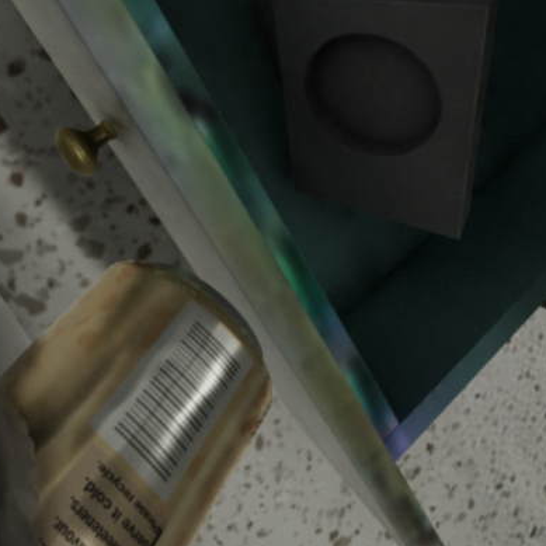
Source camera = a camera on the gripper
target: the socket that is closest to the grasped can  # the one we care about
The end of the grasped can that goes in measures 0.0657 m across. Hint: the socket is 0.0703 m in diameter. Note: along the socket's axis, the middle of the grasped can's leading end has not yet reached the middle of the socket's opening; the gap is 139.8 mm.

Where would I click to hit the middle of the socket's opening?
(367, 98)
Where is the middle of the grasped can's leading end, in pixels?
(199, 317)
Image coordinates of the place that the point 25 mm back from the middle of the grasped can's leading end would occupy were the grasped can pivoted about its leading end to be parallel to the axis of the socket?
(150, 383)
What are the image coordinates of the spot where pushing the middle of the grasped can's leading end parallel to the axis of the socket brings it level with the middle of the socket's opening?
(362, 102)
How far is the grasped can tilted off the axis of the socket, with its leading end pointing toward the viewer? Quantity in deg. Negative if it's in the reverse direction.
0
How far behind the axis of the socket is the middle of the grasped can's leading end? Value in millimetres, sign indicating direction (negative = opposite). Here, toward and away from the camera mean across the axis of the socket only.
4.2
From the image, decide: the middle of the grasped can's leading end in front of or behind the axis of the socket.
Behind
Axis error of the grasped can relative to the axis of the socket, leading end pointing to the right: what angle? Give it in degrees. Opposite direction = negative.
0
